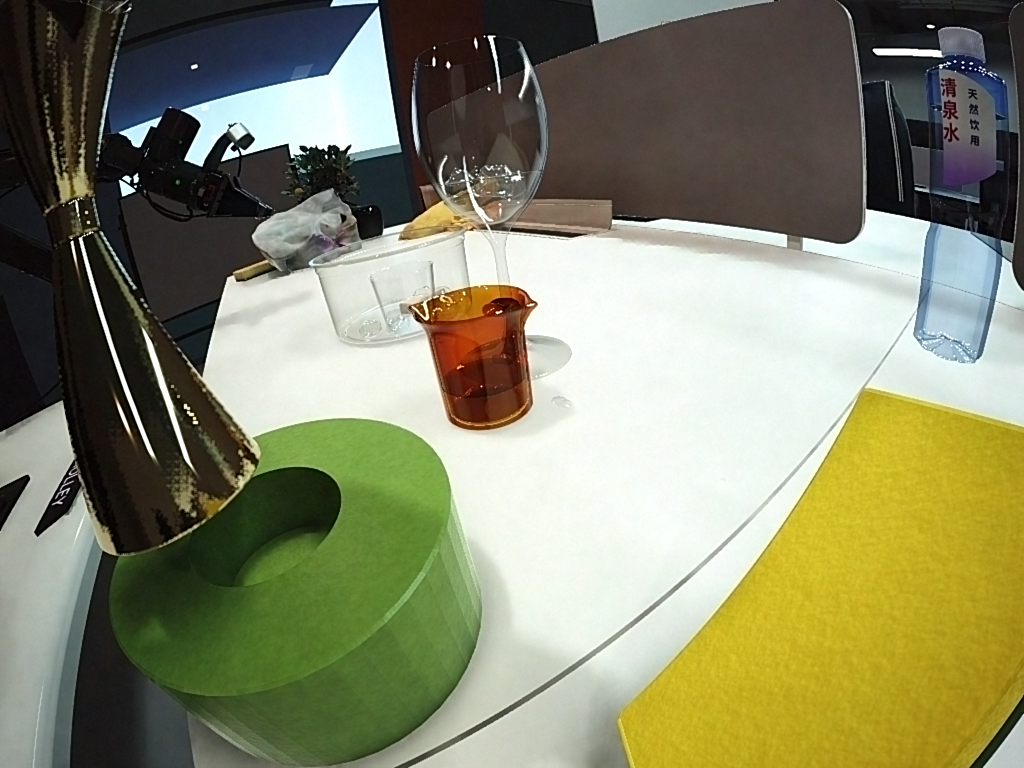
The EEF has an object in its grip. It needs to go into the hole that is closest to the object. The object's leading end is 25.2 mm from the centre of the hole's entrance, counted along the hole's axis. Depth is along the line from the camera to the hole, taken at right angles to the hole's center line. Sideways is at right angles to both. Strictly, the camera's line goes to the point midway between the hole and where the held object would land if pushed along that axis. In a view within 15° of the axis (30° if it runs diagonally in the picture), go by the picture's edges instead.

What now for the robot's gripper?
Tilt the object's rear end 4° towards the camera, pivoting on its bottom. Move the object 18 mm right and 6 mm away from the camera. Then guide it straight in.
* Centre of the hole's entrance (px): (260, 519)
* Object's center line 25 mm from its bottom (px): (132, 403)
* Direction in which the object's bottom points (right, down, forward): [0.19, 0.90, 0.40]
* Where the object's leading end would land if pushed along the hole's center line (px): (219, 559)
